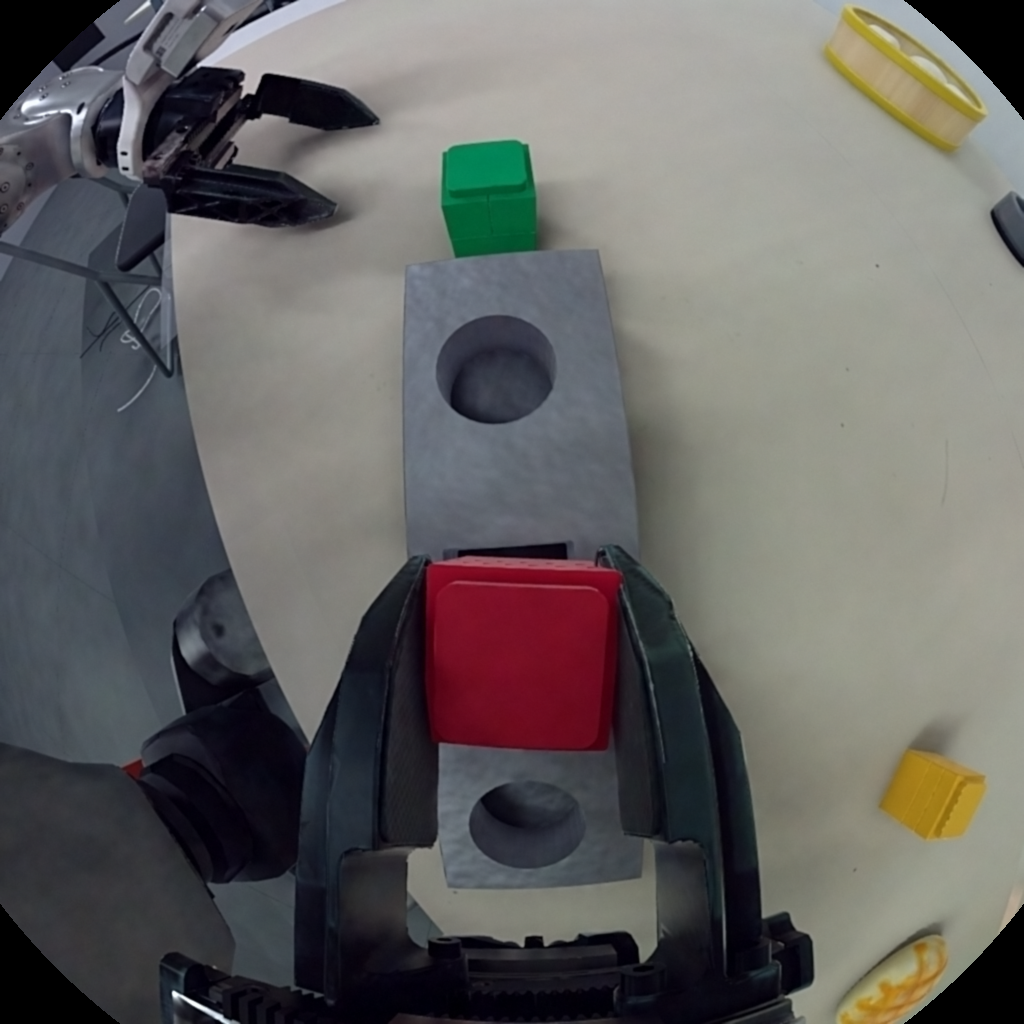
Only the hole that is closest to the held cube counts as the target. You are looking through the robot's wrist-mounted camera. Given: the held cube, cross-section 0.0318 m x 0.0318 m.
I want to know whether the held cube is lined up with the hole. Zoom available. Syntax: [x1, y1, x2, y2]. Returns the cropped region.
[390, 490, 650, 750]
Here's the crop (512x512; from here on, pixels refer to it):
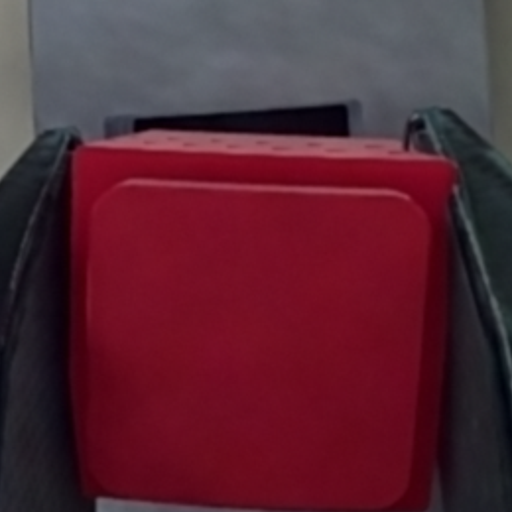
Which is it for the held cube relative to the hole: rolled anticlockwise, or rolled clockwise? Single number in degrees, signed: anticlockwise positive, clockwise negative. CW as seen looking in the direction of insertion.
-6
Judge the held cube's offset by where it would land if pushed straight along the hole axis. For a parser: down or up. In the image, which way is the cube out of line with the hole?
down
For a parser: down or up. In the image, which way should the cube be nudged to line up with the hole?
up
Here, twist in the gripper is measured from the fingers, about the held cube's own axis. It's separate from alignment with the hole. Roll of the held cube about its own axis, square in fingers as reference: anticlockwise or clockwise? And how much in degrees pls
clockwise, 5 degrees
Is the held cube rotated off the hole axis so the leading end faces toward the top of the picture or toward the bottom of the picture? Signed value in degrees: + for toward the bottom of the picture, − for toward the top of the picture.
-2
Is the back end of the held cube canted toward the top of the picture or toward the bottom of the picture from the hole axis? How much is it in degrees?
down, 2 degrees
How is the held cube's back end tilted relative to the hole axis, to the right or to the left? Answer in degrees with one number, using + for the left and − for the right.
+1
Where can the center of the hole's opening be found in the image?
(239, 237)
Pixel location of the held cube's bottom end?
(268, 261)
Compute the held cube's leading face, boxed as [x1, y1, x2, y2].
[140, 130, 400, 383]
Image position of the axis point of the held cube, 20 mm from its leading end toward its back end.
(263, 296)
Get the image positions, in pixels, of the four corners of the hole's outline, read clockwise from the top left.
(102, 116), (361, 98), (376, 353), (121, 367)
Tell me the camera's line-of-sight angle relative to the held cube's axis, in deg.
11 degrees
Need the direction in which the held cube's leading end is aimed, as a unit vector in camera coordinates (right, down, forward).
[0.06, 0.07, 1.00]
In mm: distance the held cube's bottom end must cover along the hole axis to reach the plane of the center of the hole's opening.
Unclear when looking along the axis: probably 0 to 4 mm. A side view would settle it.
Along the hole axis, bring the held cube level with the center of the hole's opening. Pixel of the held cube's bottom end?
(268, 258)
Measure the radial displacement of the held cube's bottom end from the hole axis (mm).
4.5 mm
